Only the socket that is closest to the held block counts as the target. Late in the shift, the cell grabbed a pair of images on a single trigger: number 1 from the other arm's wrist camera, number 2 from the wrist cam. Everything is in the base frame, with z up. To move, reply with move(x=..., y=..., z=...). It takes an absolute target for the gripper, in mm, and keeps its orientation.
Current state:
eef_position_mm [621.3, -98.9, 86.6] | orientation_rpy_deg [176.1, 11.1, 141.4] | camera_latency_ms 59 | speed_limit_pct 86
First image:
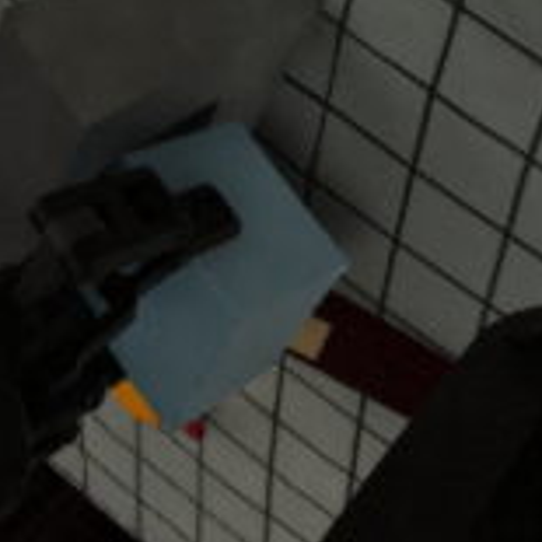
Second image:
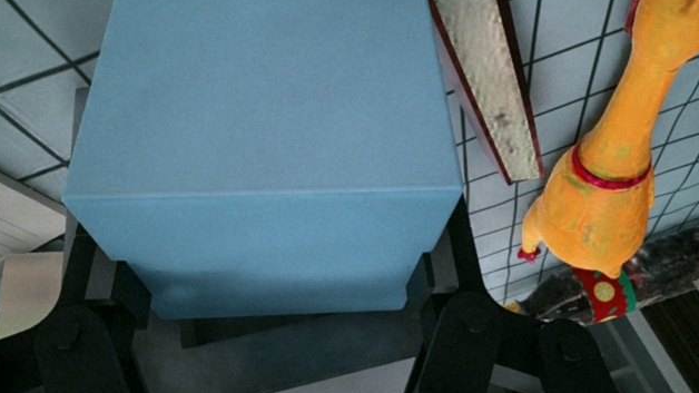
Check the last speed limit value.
86%
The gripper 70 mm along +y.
move(x=621.3, y=-28.9, z=86.6)
